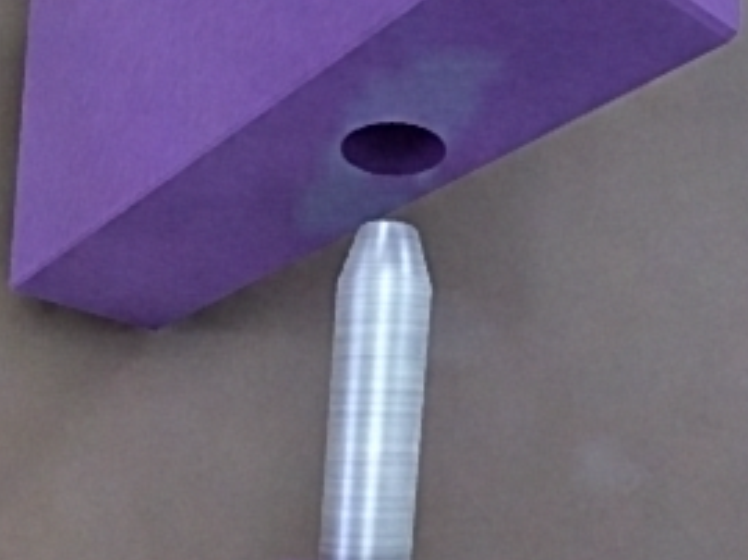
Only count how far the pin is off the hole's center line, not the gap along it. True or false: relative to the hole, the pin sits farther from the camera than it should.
True
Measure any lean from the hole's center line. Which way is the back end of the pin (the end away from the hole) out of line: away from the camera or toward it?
Away from the camera
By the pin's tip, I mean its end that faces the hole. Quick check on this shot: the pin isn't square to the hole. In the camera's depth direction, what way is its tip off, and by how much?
Toward the camera, 10°
